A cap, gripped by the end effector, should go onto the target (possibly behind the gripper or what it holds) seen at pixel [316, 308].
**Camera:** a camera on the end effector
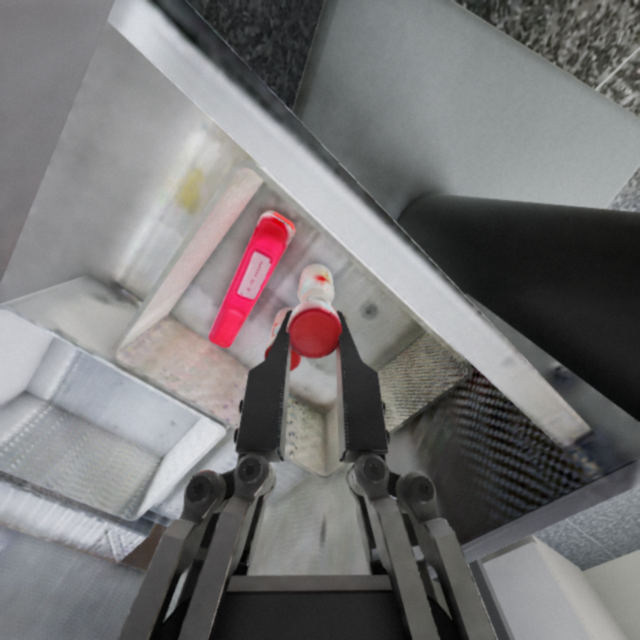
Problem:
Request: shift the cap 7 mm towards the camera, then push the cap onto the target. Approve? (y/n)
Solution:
No. That move goes the wrong way. Swing the cap's back end 9.2° away from the camera, pivoting on its leading end. Move the cap 7 mm away from the camera. Then slide it straight on.
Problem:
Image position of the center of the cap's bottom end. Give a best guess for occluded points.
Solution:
(314, 324)
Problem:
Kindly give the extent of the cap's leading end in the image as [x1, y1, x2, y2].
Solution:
[288, 299, 339, 347]
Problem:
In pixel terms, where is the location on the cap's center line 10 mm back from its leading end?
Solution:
(314, 331)
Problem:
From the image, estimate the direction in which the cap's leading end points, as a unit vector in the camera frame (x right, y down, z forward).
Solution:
[-0.02, -0.30, 0.95]
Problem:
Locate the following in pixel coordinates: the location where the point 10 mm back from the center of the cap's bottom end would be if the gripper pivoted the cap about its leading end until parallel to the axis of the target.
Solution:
(314, 335)
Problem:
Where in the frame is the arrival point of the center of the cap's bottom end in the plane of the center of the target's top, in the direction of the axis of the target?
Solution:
(315, 296)
